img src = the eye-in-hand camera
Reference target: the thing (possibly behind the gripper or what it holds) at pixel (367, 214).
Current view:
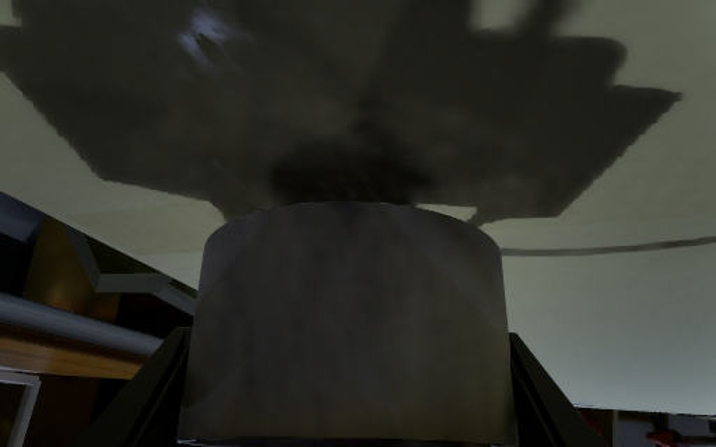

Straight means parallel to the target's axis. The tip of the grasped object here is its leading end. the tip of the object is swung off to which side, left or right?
left

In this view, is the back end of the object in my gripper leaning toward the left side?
No

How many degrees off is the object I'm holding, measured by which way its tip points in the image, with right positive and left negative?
-3°

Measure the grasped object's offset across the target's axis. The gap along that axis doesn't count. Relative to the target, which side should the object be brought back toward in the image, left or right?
Right

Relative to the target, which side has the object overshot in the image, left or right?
Left

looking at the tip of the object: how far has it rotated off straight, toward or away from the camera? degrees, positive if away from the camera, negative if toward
+3°

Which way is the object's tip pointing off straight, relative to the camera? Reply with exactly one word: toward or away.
away

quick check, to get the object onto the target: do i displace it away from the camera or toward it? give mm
away from the camera, 6.0 mm
